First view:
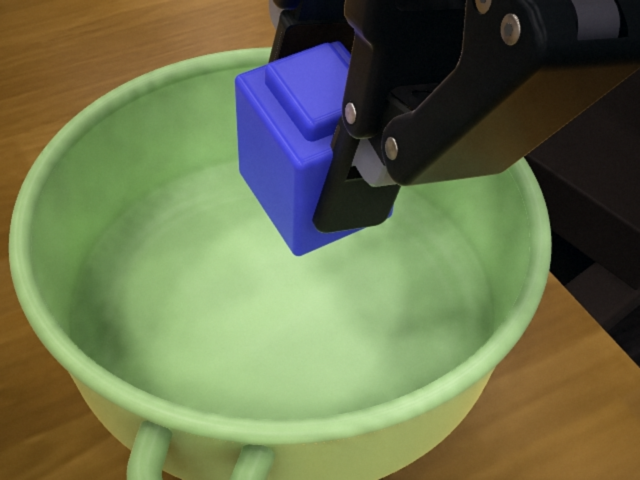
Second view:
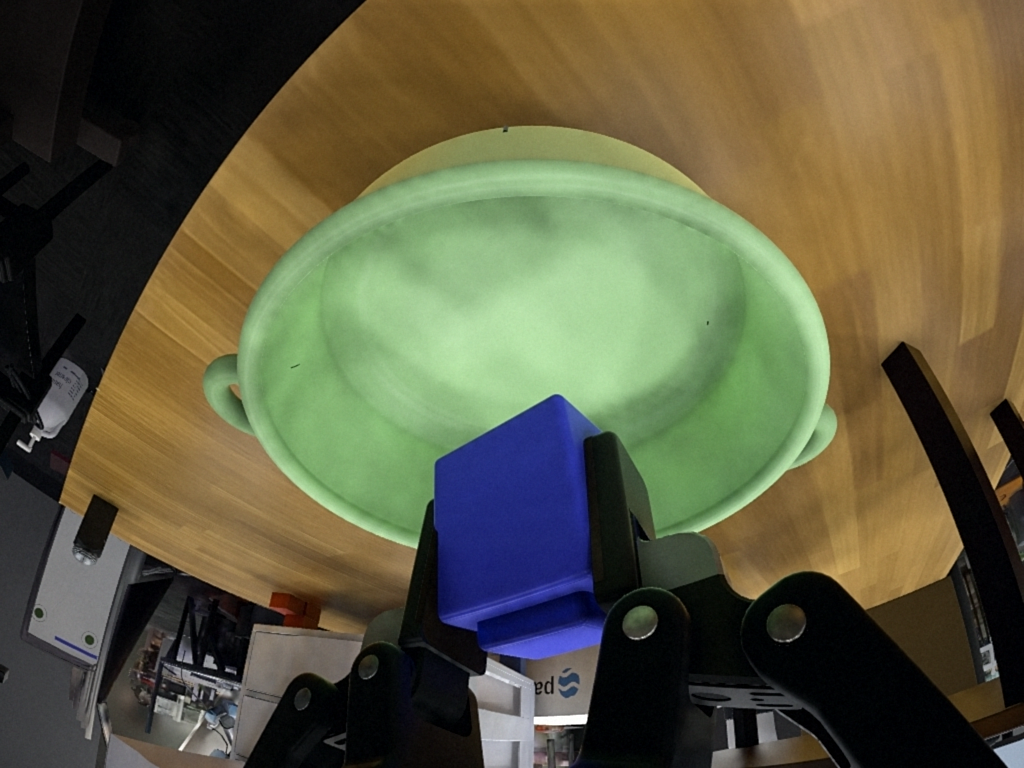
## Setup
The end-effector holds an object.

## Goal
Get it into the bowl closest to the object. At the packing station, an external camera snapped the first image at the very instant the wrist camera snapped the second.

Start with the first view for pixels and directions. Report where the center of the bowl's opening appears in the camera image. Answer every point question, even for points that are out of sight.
(282, 202)
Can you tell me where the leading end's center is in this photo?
(314, 194)
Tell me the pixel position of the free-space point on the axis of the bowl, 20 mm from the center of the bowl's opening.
(281, 151)
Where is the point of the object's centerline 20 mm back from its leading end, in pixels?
(316, 148)
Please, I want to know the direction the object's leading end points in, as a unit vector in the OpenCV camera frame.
[-0.04, 0.59, 0.81]
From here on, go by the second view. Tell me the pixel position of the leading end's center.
(532, 455)
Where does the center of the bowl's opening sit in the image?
(533, 461)
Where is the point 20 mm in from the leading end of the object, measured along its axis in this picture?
(542, 531)
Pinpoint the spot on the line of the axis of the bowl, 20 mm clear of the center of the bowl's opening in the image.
(532, 531)
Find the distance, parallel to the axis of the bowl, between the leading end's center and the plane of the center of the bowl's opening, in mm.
4.4 mm
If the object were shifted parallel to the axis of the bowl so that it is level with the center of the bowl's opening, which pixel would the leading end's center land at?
(532, 440)
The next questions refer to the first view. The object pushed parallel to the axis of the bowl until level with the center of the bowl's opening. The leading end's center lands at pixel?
(314, 205)
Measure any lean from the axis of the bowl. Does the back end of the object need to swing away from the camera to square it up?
Yes
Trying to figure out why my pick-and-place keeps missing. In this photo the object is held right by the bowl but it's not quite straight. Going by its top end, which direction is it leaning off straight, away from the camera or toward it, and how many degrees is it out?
Toward the camera, 7°
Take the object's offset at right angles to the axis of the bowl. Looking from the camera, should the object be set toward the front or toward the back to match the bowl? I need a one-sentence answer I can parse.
It should be set toward the back.
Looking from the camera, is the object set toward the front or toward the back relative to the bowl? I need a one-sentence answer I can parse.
It is set toward the front.
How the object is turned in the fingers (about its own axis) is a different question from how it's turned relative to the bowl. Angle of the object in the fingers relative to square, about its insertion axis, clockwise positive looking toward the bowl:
-7°
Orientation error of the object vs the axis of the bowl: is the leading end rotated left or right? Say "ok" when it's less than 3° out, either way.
ok
